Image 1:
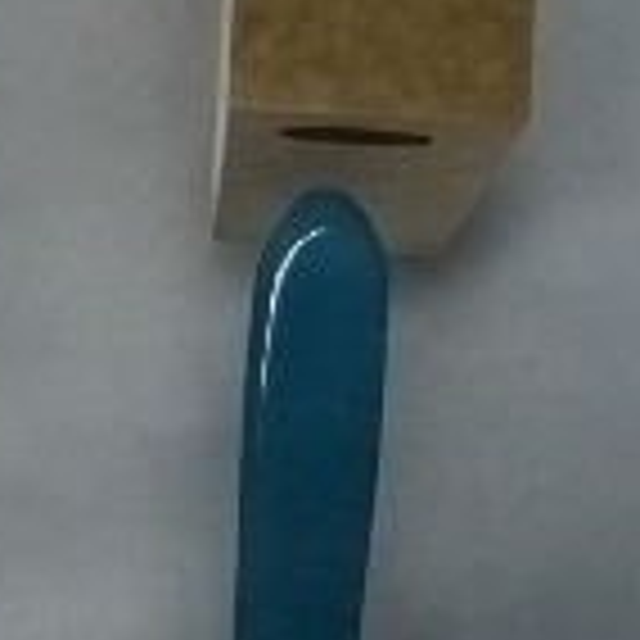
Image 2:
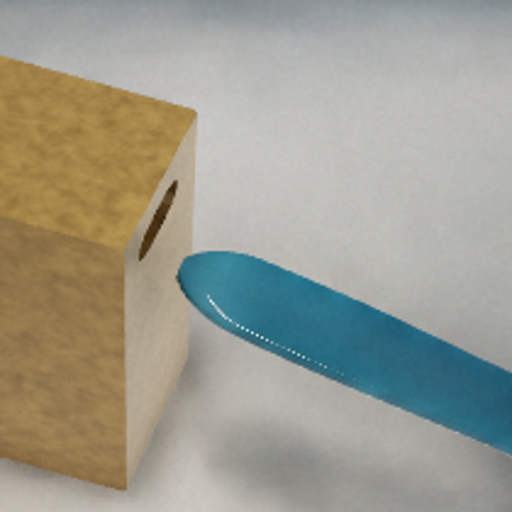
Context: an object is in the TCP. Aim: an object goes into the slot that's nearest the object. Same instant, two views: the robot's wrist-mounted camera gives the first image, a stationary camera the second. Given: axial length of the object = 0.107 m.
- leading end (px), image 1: (327, 190)
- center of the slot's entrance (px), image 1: (356, 136)
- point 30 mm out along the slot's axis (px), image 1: (341, 469)
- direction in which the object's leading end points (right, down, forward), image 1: [0.05, -0.99, -0.16]
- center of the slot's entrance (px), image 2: (158, 219)
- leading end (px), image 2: (180, 267)
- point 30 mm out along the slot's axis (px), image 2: (395, 285)
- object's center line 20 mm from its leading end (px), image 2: (330, 331)
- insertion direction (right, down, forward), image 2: [-0.96, -0.27, 0.01]
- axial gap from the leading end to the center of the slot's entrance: 3.6 mm
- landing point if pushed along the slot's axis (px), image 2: (152, 259)
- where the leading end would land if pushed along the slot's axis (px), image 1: (329, 152)

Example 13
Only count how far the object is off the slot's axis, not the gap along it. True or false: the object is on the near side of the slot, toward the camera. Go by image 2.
False

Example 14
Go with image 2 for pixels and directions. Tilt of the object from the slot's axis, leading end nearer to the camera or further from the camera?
nearer

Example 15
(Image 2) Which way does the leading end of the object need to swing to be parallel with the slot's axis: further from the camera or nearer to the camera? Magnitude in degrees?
9° further

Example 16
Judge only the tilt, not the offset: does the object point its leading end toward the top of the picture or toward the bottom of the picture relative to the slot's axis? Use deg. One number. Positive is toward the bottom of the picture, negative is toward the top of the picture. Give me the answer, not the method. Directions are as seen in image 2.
-8

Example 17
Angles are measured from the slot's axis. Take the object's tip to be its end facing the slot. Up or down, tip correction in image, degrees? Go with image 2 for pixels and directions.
Down 8°

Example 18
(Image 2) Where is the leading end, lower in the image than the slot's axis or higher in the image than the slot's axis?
lower
